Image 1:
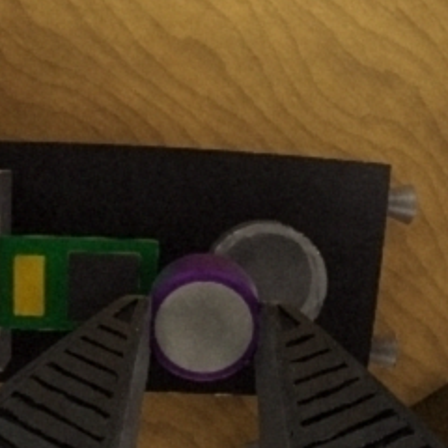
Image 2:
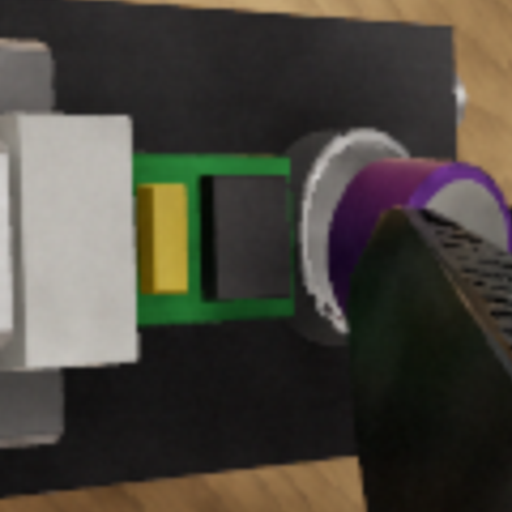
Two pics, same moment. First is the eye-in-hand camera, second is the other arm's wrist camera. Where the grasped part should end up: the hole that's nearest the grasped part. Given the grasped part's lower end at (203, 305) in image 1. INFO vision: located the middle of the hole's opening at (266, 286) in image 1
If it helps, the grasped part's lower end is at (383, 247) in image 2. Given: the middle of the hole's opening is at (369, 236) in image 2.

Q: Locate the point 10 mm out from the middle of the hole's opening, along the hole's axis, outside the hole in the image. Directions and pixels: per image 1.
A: (275, 299)

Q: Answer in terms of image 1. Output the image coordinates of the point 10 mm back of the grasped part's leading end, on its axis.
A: (203, 328)

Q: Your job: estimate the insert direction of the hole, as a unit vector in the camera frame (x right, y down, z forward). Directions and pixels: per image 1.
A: [-0.05, -0.22, 0.97]

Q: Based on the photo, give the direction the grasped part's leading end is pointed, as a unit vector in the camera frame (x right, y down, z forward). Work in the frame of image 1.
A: [0.01, -0.31, 0.95]

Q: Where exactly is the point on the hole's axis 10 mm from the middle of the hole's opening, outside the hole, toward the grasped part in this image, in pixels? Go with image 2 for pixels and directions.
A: (445, 233)

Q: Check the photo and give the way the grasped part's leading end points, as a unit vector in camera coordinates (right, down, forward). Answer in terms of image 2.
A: [-0.70, -0.09, 0.70]

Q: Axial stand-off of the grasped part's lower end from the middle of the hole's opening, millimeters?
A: 11.5 mm

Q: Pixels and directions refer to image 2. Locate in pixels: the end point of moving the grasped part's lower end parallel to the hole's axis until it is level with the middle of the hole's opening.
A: (296, 250)

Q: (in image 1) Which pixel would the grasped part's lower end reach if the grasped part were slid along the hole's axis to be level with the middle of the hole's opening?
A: (199, 289)

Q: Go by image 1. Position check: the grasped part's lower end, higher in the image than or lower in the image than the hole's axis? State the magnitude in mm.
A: Lower, 0.6 mm

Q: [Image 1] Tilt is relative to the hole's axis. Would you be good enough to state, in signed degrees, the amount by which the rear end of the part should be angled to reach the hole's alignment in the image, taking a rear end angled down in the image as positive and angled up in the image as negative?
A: -6°

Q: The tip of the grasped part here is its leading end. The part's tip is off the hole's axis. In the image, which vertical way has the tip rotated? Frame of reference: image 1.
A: Up

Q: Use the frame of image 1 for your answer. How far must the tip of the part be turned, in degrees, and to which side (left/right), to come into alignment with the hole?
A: 3 degrees, left

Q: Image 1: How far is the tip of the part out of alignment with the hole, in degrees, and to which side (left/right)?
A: 3 degrees, right
